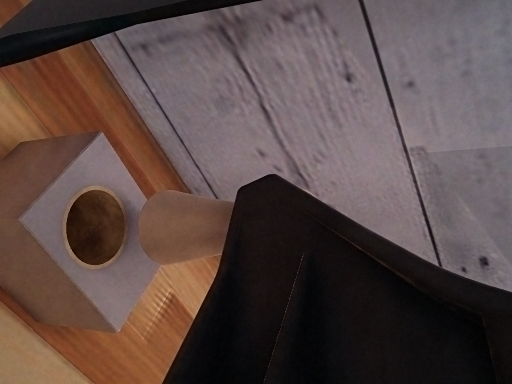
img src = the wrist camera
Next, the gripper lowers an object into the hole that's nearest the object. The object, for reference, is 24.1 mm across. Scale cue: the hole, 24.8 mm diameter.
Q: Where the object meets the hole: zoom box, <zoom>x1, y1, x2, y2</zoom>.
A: <zoom>40, 80, 310, 350</zoom>
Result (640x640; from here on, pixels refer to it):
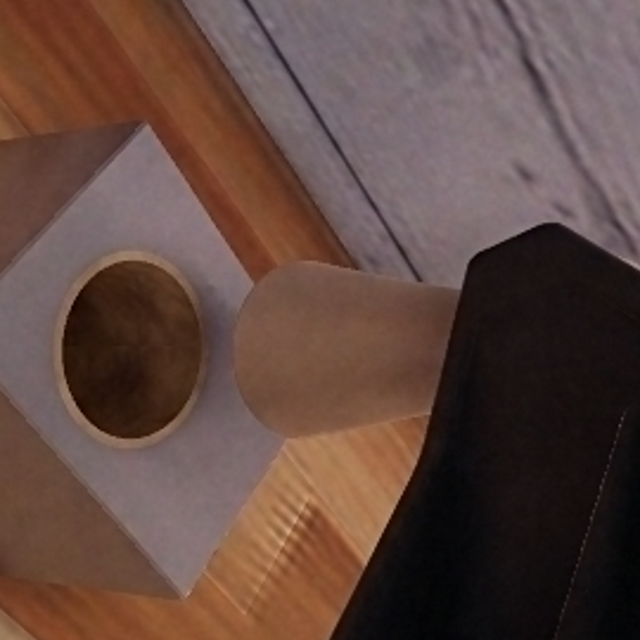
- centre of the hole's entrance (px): [135, 349]
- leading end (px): [303, 349]
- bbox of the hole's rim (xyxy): [61, 260, 201, 438]
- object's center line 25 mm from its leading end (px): [433, 348]
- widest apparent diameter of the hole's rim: 179 px
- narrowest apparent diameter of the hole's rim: 138 px
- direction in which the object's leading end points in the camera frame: [-0.75, 0.05, 0.66]
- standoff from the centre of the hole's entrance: 23 mm
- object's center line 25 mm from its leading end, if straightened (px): [456, 349]
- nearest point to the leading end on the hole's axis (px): [260, 348]
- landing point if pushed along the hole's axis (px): [181, 350]

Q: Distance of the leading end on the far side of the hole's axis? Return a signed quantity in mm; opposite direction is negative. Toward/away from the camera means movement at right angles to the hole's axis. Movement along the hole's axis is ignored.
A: 8

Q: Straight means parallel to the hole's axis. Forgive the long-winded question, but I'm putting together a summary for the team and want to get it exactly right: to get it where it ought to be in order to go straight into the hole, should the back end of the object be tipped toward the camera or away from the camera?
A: Away
